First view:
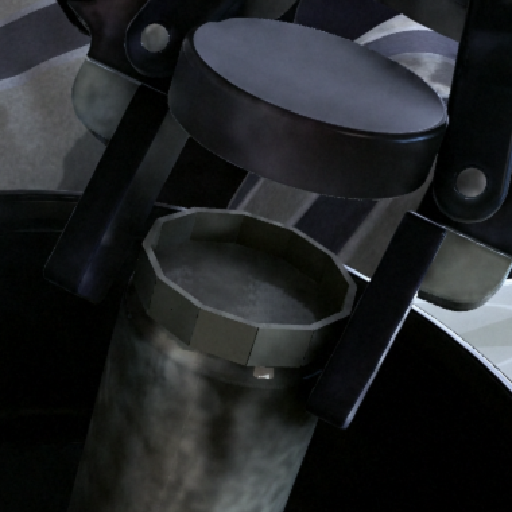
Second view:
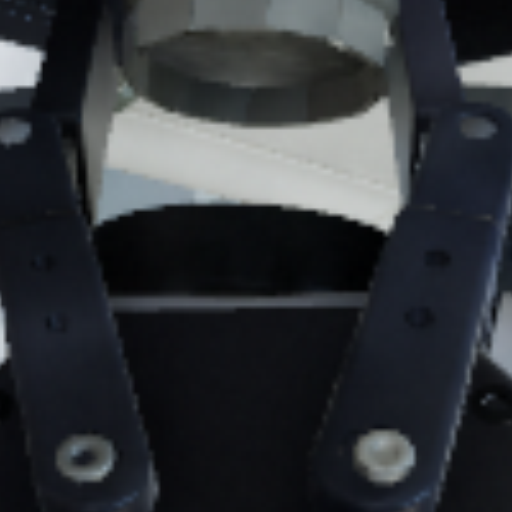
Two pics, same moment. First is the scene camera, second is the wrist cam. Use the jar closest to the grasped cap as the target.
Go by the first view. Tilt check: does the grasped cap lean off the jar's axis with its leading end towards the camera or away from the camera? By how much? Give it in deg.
2° towards
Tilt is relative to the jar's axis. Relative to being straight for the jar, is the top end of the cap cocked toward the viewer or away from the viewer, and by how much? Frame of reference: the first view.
Away from the viewer, 2°
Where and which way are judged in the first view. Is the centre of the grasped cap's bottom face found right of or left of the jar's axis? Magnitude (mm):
0.6 mm right
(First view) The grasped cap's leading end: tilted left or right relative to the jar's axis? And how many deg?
1° left
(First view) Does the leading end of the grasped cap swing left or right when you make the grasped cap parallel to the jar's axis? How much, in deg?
1° right
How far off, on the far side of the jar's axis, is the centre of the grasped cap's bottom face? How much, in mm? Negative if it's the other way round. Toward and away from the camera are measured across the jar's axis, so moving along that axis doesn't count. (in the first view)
+1.5
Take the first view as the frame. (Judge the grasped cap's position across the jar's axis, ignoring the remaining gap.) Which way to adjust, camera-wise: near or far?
Near.
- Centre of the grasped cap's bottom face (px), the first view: [297, 132]
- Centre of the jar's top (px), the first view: [250, 265]
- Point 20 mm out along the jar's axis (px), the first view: [282, 165]
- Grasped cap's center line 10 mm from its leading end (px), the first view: [316, 77]
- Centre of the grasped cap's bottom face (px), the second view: [247, 254]
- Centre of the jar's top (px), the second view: [255, 82]
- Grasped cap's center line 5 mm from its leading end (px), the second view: [246, 290]
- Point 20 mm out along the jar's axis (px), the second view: [248, 217]
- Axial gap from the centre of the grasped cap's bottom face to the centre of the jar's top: 25.7 mm
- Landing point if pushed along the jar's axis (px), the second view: [257, 78]
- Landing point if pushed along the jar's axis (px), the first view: [255, 262]
